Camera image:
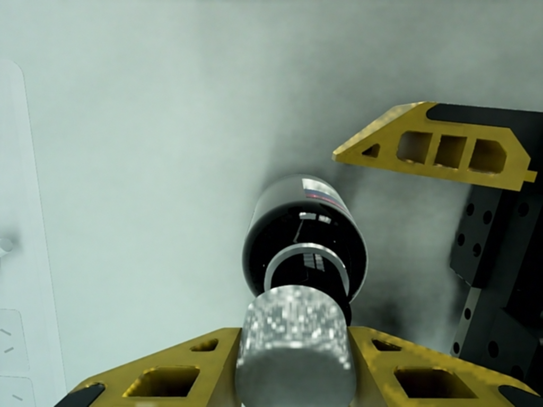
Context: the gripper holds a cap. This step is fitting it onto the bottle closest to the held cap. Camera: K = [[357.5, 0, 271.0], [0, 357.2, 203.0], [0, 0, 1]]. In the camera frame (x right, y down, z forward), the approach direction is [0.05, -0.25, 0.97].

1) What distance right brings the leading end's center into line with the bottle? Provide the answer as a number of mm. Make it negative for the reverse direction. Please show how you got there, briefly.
Leading end at (293, 326), bottle at (309, 316)
Gap along the axis ≈ 3.7 mm
Pushed straight on, it lands at (293, 318)
Its miss has a component of 15.8 px left
Scale that way ≈ 3.6 px/mm
Offset = 15.8 / 3.6 = 4.4 mm
Answer: 4.4
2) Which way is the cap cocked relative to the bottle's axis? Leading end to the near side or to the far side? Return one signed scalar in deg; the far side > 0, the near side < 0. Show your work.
If it were straight, the cap would be seen about 34° from end-on
It's seen about 43° from end-on
Its rear end leans 43 - 34 = 9° to the far side, so its leading end points to the near side
Answer: -9
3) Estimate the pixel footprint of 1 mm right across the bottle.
3.6
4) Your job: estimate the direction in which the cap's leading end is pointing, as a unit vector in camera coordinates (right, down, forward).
[0.04, -0.41, 0.91]
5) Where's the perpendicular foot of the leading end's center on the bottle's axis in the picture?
(310, 324)
